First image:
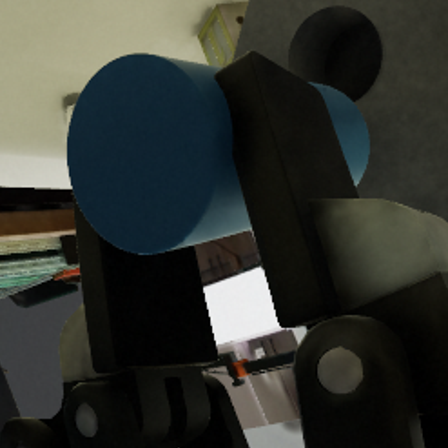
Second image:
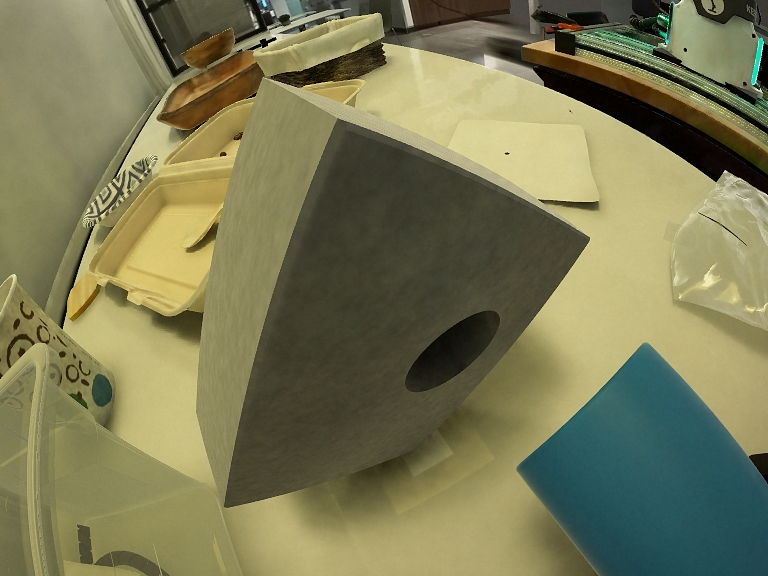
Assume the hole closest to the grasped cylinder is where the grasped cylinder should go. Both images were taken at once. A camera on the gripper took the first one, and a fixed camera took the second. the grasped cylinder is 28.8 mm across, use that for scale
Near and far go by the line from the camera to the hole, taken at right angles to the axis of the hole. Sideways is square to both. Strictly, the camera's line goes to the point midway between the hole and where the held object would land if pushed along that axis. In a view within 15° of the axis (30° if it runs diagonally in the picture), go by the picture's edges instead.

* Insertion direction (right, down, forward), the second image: [-0.49, -0.63, 0.60]
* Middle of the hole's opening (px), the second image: [455, 354]
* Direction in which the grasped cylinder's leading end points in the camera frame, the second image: [-0.48, -0.61, 0.63]
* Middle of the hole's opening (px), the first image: [333, 56]
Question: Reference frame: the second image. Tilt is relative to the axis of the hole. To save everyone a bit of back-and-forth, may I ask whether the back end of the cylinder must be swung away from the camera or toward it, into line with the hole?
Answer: Away
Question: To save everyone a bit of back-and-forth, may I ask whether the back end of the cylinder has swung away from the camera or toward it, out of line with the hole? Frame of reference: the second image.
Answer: Toward
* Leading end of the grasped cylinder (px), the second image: [583, 408]
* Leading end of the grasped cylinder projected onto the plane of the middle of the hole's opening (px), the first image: [359, 144]
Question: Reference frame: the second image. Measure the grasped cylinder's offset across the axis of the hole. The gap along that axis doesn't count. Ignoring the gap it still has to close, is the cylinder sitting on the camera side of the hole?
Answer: Yes
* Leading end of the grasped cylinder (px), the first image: [310, 145]
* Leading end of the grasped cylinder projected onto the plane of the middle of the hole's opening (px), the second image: [467, 284]
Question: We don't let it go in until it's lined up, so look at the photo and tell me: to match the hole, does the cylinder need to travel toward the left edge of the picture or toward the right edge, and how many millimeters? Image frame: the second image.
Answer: Toward the left edge, 12.2 mm
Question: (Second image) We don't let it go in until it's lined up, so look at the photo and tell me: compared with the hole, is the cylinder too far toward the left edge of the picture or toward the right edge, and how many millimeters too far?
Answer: Toward the right edge, 12.2 mm
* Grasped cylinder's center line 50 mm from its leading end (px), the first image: [171, 153]
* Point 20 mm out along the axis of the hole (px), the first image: [302, 46]
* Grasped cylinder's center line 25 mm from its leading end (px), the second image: [673, 515]
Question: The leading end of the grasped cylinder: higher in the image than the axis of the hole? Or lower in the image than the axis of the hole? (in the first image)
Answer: Lower
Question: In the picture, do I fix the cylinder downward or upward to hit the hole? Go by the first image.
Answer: Fix it upward in the picture.
